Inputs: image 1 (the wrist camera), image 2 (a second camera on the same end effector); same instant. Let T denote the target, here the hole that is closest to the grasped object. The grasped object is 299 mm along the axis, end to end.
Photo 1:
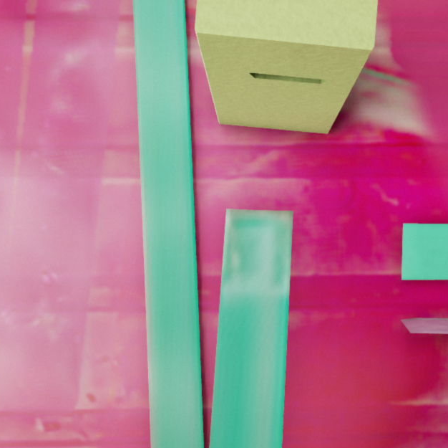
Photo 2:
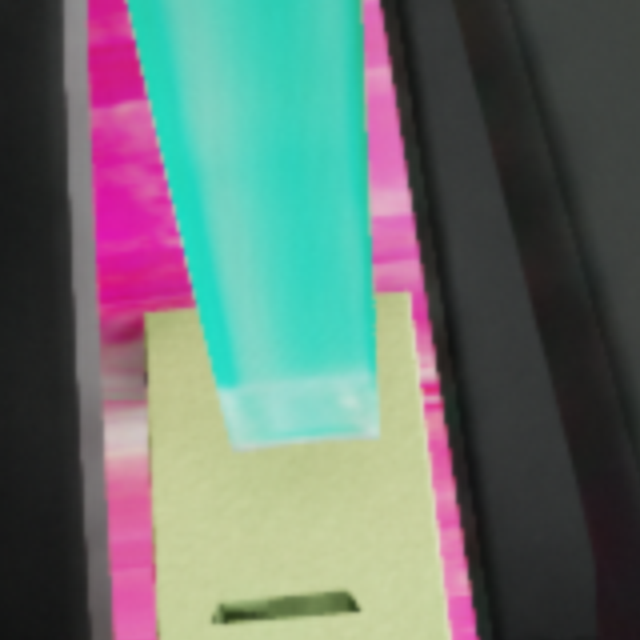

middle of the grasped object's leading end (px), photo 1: [259, 208]
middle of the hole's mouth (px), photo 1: [288, 78]
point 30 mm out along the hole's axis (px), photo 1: [277, 213]
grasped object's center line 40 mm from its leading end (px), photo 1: [248, 385]
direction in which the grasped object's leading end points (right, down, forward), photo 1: [0.06, -0.98, 0.18]
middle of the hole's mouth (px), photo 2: [284, 607]
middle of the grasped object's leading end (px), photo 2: [305, 444]
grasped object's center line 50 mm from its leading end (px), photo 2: [282, 252]
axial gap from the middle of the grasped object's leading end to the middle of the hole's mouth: 29 mm
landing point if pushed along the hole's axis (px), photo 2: [314, 556]
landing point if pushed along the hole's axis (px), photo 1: [269, 86]
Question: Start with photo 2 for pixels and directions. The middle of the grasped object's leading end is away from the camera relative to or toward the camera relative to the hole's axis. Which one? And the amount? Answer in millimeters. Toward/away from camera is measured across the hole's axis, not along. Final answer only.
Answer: away, 6 mm
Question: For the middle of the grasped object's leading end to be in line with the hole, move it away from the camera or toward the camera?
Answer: toward
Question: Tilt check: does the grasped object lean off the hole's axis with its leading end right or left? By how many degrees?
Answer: right, 1.0°
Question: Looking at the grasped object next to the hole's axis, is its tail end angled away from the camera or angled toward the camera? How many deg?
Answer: toward, 8.9°
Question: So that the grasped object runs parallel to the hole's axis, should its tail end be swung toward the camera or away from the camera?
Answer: away
